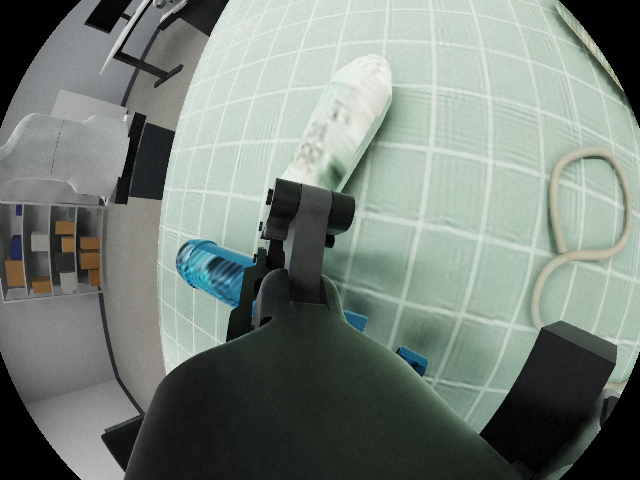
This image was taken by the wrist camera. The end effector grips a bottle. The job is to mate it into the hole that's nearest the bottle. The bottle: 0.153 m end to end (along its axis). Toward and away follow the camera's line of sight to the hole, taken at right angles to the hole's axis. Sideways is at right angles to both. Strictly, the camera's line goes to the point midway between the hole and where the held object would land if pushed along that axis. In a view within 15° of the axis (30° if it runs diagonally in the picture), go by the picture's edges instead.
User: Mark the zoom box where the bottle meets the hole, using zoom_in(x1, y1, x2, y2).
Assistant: zoom_in(320, 290, 420, 390)
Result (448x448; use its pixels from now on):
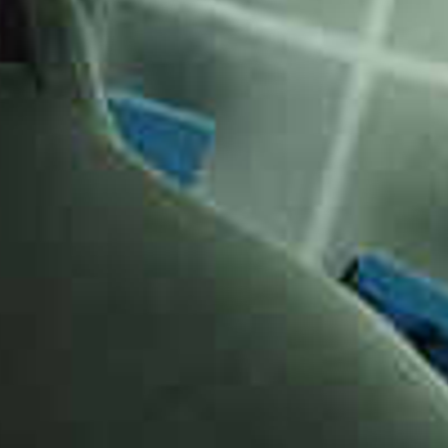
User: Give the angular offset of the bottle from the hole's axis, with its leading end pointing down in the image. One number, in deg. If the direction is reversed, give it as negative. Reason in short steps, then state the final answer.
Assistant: Leading end at (198, 170)
10 mm back along its center line: (129, 148)
If it were straight, that would be at (134, 136)
The difference has a component of 12.9 px down in the image
At about 7.26 px/mm, that's 12.9 / 7.26 = 1.8 mm
Its back end leans asin(1.8 / 10) = 10° that way, so its leading end points up in the image
So: -10
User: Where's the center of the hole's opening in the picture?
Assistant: (329, 308)
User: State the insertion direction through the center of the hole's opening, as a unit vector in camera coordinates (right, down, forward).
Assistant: [0.84, 0.40, -0.37]
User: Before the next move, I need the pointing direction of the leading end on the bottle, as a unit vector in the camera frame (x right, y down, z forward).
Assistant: [0.91, 0.24, -0.33]
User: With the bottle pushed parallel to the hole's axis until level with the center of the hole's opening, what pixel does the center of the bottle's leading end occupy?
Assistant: (359, 252)
